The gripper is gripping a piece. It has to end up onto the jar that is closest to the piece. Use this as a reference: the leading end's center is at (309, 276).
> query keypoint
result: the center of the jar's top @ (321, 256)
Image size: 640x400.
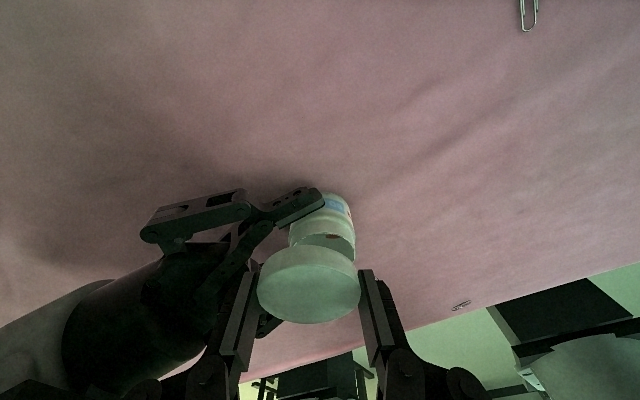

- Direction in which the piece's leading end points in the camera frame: [-0.02, -0.56, 0.83]
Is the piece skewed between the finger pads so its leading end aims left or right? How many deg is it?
1 degree right
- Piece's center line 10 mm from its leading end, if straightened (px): (308, 293)
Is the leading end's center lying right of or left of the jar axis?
Left
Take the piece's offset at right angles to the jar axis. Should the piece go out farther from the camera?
Yes
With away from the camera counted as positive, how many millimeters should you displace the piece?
7.9 mm
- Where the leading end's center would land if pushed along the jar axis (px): (310, 248)
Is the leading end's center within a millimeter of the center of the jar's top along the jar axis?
No
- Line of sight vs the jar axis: 49 degrees
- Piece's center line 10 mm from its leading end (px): (308, 293)
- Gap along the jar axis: 21.5 mm
